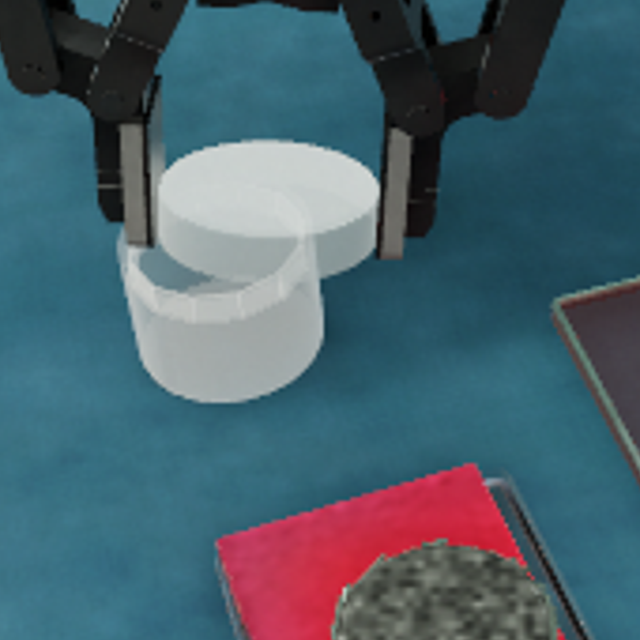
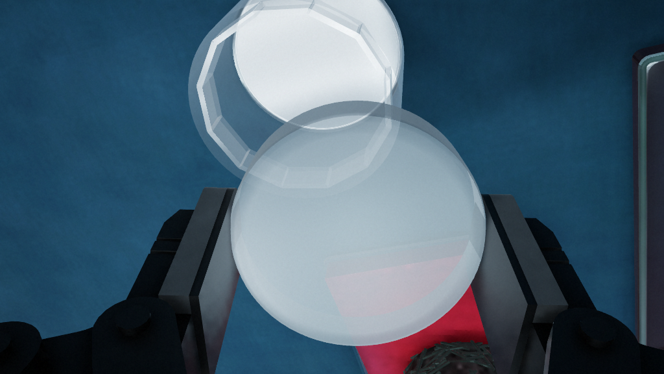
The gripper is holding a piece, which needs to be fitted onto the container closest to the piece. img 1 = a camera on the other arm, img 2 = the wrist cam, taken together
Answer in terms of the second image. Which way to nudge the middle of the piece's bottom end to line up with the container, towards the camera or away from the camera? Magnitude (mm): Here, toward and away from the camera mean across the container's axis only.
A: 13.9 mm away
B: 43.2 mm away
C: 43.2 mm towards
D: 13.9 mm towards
D
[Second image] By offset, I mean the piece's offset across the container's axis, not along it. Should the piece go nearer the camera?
Yes
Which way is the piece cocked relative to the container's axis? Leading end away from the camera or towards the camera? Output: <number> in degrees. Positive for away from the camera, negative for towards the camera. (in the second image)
14
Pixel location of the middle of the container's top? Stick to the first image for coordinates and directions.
(215, 238)
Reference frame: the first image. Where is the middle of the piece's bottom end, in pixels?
(268, 230)
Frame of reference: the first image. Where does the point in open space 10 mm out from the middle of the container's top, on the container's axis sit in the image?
(210, 208)
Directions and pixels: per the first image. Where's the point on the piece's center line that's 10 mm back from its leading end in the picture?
(269, 193)
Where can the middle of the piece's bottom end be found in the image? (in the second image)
(356, 216)
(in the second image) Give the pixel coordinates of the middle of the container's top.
(294, 107)
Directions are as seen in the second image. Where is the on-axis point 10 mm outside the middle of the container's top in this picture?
(286, 126)
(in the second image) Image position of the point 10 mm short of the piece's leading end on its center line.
(357, 236)
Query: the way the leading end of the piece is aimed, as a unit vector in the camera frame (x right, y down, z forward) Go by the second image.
[0.02, -0.35, 0.93]
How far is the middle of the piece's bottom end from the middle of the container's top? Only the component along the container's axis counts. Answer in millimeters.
17.1 mm
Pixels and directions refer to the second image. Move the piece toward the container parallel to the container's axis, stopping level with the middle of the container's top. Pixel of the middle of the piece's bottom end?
(362, 177)
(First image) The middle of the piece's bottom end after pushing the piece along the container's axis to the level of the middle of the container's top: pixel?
(275, 282)
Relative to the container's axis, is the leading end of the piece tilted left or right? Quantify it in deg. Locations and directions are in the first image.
left, 8°
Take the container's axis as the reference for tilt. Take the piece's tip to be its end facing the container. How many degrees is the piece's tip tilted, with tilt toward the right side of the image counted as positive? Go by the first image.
-8°
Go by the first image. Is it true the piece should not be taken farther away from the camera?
No
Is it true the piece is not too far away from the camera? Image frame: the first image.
Yes
